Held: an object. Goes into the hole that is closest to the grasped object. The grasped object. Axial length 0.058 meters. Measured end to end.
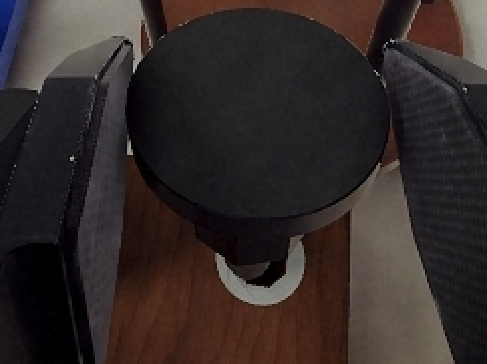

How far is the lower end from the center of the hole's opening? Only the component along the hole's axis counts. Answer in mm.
Can't tell exactly when looking along the axis: roughly 0 to 14 mm. A side view would settle it.
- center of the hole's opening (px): [260, 256]
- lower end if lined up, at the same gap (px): [260, 250]
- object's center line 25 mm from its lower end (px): [249, 205]

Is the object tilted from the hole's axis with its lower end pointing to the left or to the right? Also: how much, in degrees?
2.1° left

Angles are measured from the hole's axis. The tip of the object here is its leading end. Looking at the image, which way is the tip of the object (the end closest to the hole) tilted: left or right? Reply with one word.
left

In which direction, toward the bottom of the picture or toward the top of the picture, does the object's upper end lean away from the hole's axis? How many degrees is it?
12.8° up

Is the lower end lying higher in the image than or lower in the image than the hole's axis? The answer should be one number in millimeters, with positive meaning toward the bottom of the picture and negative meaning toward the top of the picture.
2.5

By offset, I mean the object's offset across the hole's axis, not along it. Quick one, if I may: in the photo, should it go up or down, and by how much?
Up, 2.5 mm
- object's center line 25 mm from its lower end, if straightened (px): [246, 234]
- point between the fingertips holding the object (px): [250, 58]
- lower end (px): [246, 262]
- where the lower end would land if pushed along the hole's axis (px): [246, 268]

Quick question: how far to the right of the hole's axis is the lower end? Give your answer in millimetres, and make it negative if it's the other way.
-3.2

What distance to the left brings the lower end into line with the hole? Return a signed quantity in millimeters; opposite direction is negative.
-3.2
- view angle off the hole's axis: 11.5°
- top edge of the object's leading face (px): [245, 244]
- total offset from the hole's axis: 4.0 mm
